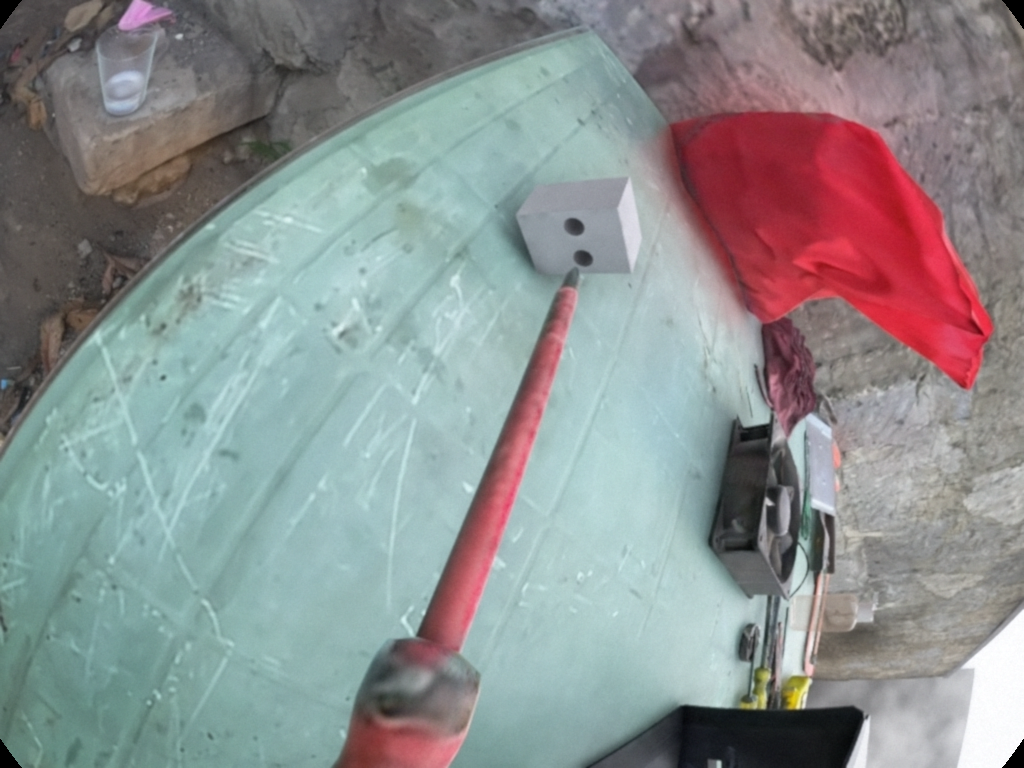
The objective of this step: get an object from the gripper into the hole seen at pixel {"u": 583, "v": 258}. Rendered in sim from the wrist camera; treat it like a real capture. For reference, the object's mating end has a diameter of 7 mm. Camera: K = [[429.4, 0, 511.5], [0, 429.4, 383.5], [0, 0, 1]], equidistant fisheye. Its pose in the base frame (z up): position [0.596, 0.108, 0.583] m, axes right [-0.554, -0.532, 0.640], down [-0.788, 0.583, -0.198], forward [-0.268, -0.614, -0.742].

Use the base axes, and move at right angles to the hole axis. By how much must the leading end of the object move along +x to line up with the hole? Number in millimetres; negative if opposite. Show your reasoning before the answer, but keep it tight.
Move right ≈ 1.1 mm, along [-0.82, -0.23, 0.53]
Move farther from the camera ≈ 8.1 mm, along [-0.51, -0.14, -0.85]
x: 1.1 × -0.82 + 8.1 × -0.51 = -5.0 mm
=> -5.0

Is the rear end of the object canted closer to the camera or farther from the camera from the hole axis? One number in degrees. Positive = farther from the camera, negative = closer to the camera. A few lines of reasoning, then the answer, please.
Leading end at (575,270)
50 mm back along its center line: (550,340)
If it were straight, that would be at (534,363)
The difference has a component of 23.4 px closer to the camera
At about 1.88 px/mm, that's 23.4 / 1.88 = 12.4 mm
Its rear end leans asin(12.4 / 50) = 14° that way, so its leading end points farther from the camera
=> -14

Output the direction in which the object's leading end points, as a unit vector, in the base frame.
[0.17, -0.96, -0.23]

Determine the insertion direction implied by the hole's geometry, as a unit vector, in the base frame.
[0.27, -0.96, 0.00]

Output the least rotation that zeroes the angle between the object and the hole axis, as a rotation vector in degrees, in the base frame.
[-13, -4, 6]

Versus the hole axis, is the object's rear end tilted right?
Yes

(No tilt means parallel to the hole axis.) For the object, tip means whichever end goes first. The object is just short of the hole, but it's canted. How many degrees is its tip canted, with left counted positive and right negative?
+2°

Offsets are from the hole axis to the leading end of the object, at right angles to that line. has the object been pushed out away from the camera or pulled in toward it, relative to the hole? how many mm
pulled in toward the camera, 8.1 mm

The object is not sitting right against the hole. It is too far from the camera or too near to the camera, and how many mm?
Too near to the camera, by 8.1 mm.
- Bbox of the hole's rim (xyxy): [573, 249, 593, 266]
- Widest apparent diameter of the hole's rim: 21 px
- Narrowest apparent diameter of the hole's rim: 16 px
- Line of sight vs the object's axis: 27°
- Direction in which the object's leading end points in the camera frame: [0.27, -0.65, 0.72]
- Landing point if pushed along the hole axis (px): (586,244)
